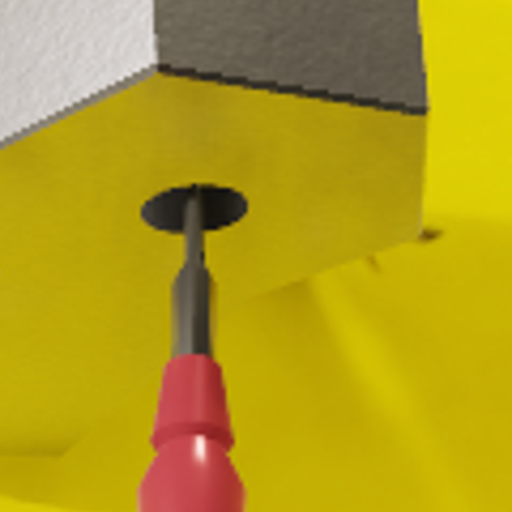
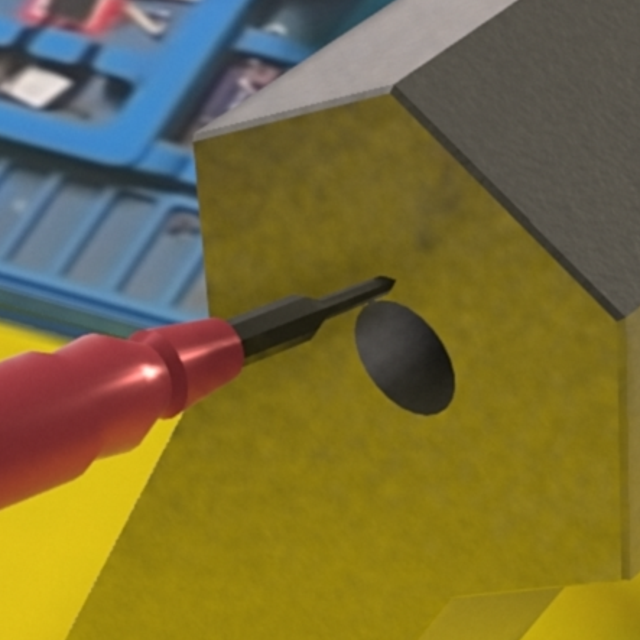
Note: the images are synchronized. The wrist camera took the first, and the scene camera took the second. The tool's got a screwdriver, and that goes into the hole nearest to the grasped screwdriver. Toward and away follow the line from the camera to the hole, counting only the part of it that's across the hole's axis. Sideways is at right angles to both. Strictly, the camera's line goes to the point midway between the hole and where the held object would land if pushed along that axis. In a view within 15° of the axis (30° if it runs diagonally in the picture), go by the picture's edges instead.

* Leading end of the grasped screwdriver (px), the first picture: (195, 181)
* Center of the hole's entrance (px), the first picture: (194, 210)
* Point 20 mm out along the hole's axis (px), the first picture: (207, 406)
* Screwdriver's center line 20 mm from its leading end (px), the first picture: (193, 370)
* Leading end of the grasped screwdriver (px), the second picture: (396, 280)
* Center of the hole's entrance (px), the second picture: (404, 358)
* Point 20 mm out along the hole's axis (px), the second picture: (240, 479)
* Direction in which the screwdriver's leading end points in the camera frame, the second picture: [0.68, -0.31, 0.67]
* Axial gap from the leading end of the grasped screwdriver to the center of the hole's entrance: 1.5 mm
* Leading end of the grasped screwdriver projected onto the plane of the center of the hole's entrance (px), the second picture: (409, 271)
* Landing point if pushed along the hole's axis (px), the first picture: (193, 165)
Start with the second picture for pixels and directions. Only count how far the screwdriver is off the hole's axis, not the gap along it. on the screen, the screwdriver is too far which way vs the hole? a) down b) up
b
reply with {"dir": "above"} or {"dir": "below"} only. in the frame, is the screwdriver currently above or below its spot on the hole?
{"dir": "above"}
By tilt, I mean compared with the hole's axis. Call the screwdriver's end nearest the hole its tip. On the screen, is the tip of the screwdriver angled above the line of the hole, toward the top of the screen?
No
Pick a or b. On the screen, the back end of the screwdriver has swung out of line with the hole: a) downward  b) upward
b
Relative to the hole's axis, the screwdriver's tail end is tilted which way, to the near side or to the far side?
Near side
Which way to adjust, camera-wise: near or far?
Far.
